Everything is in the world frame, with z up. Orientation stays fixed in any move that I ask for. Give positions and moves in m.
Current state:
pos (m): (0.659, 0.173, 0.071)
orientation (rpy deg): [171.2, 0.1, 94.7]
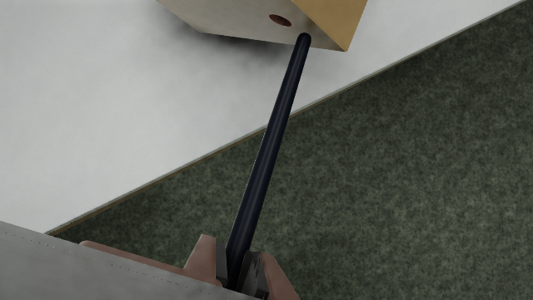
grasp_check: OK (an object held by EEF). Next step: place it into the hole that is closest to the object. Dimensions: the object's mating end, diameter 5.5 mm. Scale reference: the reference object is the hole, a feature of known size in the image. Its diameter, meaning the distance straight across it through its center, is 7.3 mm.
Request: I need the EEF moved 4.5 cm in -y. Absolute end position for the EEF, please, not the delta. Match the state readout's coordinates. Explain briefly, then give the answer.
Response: Now at (0.659, 0.173, 0.071)
Move by (0.000, -0.045, 0.000)
x: 0.659 + 0.000 = 0.659
y: 0.173 - 0.045 = 0.128
z: 0.071 + 0.000 = 0.071
Answer: (0.659, 0.128, 0.071)
